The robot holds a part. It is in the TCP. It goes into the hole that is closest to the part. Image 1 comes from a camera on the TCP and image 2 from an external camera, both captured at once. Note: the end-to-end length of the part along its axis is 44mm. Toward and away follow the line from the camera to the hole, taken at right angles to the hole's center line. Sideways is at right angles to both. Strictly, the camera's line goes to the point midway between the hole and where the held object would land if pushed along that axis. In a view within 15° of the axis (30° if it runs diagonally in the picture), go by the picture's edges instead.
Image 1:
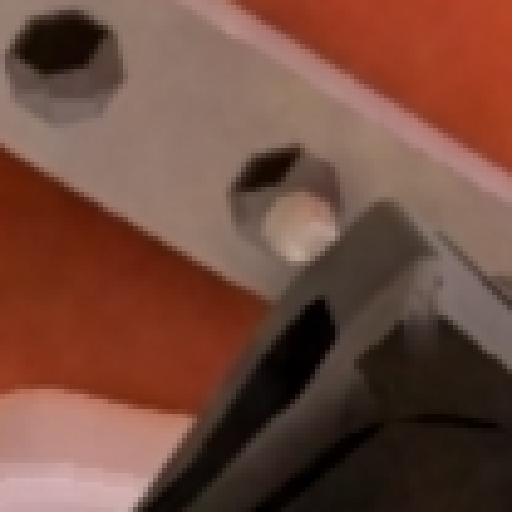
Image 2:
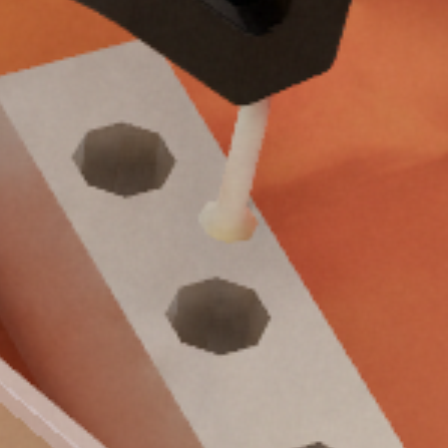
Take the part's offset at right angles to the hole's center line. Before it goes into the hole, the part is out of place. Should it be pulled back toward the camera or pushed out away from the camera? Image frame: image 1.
Pushed out

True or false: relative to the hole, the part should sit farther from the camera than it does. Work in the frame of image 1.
True

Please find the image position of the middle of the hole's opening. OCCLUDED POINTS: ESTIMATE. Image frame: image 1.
(285, 201)

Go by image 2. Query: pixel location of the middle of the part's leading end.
(226, 228)

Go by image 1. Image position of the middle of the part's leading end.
(296, 224)

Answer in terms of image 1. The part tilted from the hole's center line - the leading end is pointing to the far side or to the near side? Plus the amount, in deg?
far side, 6 degrees

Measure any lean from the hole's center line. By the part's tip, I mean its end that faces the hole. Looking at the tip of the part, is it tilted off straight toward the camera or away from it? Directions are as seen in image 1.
Away

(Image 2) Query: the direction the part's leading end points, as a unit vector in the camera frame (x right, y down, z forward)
[-0.17, 0.73, 0.66]

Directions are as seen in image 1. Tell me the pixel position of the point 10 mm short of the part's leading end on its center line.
(317, 242)

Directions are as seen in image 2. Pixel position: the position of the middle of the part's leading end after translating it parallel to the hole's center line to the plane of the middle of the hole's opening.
(216, 302)

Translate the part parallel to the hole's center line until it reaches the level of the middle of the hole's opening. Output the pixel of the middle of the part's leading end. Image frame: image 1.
(273, 185)

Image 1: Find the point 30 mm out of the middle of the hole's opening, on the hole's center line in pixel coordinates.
(340, 290)

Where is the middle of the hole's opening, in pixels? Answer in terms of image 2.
(218, 316)

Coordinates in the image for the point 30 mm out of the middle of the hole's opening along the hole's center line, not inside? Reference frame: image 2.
(238, 162)

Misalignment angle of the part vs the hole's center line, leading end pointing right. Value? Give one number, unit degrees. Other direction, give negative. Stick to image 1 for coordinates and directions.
-5

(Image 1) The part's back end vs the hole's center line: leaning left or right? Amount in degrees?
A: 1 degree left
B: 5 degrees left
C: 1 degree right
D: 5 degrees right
D

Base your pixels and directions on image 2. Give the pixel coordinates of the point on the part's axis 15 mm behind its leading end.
(246, 143)
